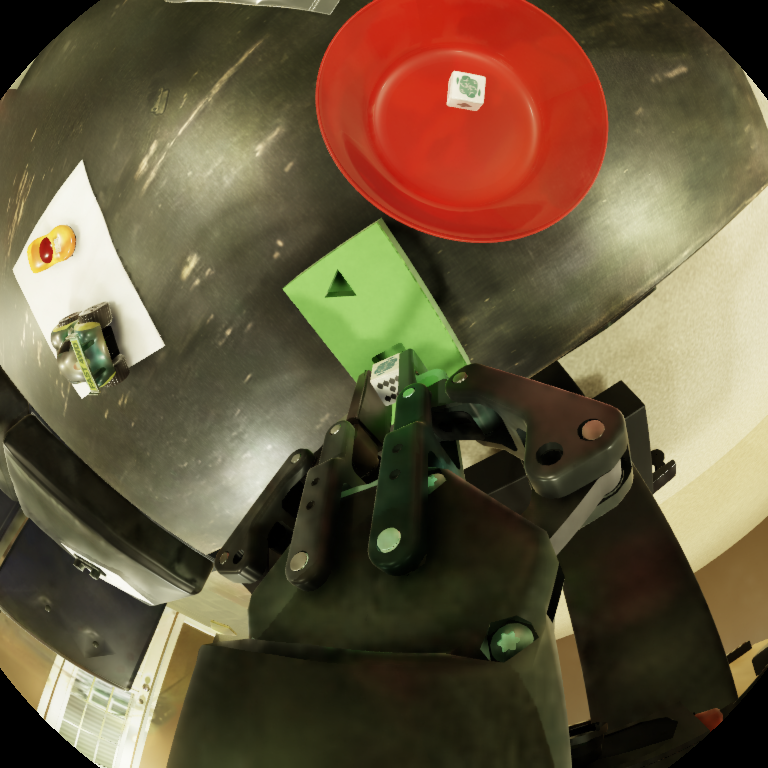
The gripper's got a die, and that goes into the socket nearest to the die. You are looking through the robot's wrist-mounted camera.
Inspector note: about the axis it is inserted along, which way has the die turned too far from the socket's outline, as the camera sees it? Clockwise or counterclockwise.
clockwise

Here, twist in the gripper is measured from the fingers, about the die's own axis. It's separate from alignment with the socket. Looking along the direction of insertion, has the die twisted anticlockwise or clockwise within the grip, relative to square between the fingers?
clockwise

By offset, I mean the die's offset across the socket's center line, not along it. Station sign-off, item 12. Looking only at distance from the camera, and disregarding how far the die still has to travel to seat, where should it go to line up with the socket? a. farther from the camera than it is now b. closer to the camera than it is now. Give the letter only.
a

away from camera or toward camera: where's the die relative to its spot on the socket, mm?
toward camera, 3 mm
